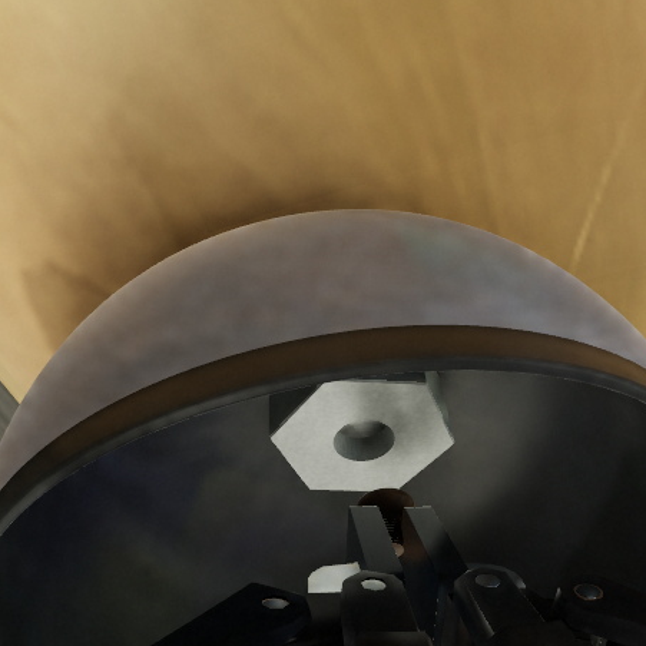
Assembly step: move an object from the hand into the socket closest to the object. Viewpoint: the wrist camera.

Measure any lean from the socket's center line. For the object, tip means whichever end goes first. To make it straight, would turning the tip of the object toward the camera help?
Yes

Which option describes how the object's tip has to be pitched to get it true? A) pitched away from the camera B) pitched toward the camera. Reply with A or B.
B

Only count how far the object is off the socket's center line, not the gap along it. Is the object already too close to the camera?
No

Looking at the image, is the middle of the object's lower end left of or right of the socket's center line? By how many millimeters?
3 mm right

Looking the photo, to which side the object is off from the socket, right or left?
Right

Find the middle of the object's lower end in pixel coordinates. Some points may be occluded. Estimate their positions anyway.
(384, 506)

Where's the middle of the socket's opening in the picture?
(364, 441)

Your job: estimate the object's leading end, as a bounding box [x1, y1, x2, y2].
[354, 486, 414, 525]

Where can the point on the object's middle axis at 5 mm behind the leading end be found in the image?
(386, 522)

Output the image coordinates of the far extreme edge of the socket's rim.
(366, 460)

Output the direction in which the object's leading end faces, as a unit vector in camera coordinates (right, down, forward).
[-0.02, -0.67, 0.74]

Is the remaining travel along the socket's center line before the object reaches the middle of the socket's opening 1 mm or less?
No

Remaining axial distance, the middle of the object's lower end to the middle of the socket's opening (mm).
15 mm

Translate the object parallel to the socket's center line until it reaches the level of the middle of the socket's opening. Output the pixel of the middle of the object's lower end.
(378, 460)

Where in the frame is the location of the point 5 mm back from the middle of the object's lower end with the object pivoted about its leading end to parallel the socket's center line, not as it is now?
(386, 523)
